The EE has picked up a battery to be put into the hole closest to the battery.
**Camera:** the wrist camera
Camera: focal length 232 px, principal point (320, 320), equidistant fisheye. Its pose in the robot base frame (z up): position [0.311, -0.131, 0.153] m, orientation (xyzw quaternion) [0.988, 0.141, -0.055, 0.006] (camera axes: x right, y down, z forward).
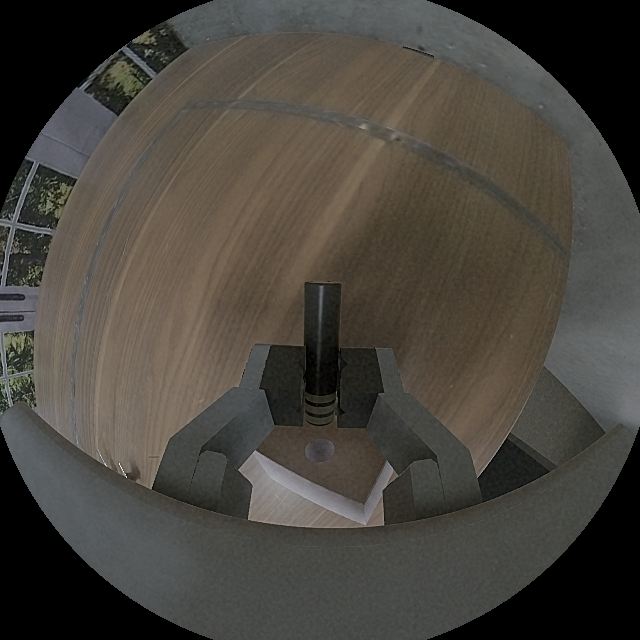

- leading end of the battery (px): (319, 419)
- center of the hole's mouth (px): (319, 450)
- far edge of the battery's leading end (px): (315, 410)
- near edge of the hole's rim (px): (323, 461)
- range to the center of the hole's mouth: 9.1 cm
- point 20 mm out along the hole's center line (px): (308, 416)
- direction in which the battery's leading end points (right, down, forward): [-0.03, 0.97, 0.24]
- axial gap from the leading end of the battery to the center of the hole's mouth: 15.4 mm
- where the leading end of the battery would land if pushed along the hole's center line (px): (326, 444)
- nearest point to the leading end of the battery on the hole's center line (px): (311, 425)
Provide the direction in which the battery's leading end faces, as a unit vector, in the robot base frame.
[0.22, -0.95, -0.24]
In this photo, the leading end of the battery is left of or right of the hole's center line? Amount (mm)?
2.9 mm right
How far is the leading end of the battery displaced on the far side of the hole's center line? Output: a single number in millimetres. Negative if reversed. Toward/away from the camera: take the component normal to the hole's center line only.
1.7
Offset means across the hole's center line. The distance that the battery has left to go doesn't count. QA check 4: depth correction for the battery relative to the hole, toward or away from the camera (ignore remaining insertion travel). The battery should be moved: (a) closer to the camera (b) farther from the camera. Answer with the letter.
a
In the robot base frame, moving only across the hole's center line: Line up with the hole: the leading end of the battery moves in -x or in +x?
-x
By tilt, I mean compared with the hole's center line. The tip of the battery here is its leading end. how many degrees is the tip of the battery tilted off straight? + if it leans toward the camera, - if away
+9°
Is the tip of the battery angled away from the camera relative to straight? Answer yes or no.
no
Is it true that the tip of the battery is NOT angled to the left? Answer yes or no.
no
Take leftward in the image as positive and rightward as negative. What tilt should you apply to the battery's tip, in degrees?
-13°
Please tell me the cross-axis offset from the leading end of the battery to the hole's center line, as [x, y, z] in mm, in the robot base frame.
[-1.7, -1.9, 2.2]
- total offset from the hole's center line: 3.4 mm
